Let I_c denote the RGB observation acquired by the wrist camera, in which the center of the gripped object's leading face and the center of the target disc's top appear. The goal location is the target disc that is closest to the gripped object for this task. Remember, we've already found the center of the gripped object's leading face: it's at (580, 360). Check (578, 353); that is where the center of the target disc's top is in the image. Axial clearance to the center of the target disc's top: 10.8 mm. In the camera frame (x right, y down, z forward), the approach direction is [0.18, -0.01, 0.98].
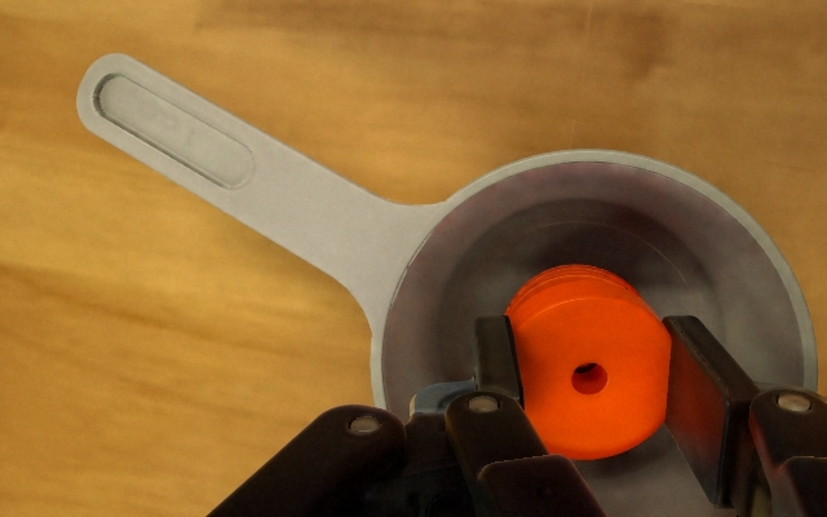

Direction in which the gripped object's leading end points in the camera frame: [0.04, -0.32, 0.95]
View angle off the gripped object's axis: 27.8 deg
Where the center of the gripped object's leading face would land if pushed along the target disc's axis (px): (579, 353)
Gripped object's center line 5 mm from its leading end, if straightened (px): (581, 363)
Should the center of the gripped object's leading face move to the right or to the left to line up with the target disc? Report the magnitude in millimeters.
0 mm
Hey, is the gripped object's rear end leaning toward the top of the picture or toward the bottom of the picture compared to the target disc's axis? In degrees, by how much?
Down, 18.1 deg
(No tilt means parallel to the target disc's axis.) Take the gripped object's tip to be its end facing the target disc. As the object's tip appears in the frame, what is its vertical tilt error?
Tip tilted up
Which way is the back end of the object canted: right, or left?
It's canted right.
